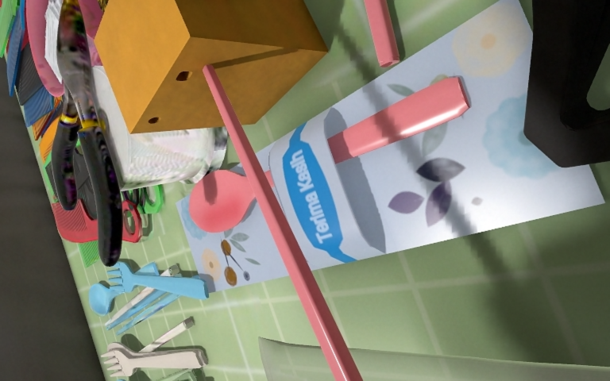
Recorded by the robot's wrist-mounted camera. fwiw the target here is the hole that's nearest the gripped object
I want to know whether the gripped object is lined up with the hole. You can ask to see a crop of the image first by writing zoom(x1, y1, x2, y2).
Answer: zoom(120, 20, 250, 150)
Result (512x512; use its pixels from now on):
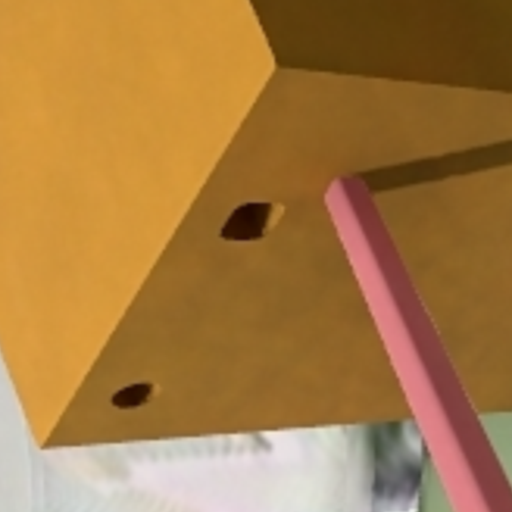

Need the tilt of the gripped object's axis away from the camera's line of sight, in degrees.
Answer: 53.9 deg

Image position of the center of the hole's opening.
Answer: [252, 221]

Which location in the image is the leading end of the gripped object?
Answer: [344, 190]

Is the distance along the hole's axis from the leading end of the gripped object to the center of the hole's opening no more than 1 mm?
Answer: Yes

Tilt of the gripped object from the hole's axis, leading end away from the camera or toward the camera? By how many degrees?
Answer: Away, 5.9 deg

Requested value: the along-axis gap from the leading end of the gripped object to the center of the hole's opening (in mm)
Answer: 0.2 mm

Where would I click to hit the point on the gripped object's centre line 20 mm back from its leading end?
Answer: [433, 385]

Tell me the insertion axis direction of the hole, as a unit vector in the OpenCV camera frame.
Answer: [-0.41, -0.90, 0.16]

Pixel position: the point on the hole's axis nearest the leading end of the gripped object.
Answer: [253, 224]

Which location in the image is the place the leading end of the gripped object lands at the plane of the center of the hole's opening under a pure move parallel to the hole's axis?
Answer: [343, 187]

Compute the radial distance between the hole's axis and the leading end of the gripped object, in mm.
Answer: 8.0 mm
